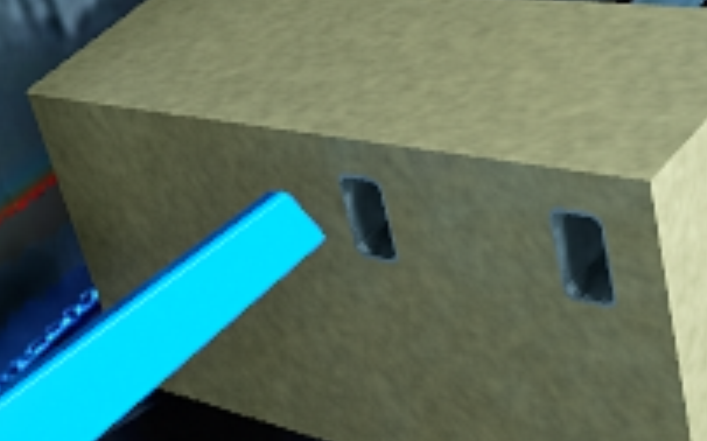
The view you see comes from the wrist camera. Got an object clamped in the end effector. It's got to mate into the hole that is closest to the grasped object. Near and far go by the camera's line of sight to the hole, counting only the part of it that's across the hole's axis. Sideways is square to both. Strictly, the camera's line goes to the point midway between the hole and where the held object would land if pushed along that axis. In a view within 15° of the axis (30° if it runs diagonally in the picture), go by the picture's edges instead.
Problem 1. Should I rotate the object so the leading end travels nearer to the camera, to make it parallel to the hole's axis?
No
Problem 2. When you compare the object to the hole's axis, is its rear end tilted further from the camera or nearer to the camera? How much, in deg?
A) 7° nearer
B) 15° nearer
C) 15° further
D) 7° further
C
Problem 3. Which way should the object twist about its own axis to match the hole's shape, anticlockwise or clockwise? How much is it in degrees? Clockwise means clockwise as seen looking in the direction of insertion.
Clockwise, 16°
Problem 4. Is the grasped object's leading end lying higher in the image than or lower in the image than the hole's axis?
Higher
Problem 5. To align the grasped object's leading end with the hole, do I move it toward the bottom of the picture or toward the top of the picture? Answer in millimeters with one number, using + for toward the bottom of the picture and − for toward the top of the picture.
+4.3
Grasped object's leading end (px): (303, 210)
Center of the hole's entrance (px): (368, 218)
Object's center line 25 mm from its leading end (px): (84, 386)
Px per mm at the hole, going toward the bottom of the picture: 11.5
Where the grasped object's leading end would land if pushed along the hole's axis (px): (345, 171)
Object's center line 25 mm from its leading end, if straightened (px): (118, 379)
